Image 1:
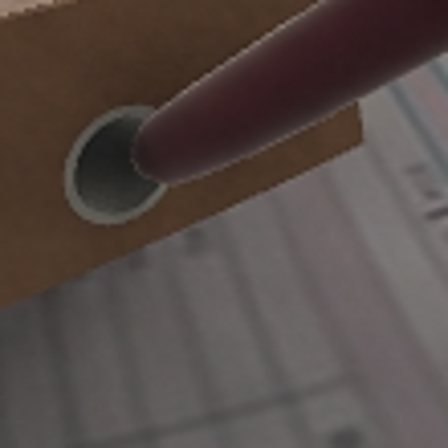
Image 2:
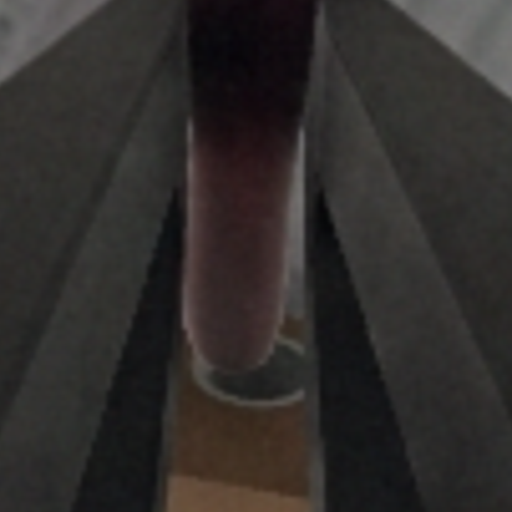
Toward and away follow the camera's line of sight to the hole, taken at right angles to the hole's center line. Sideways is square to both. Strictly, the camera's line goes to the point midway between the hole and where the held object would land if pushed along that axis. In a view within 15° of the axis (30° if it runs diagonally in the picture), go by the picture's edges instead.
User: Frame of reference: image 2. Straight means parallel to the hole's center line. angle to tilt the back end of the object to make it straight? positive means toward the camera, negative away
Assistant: -27°

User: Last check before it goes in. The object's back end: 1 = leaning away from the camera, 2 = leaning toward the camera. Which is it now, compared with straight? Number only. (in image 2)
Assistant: 2

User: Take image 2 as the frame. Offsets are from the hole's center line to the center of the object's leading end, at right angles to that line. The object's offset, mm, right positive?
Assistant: -2.6 mm

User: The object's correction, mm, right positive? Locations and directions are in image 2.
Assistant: 2.6 mm
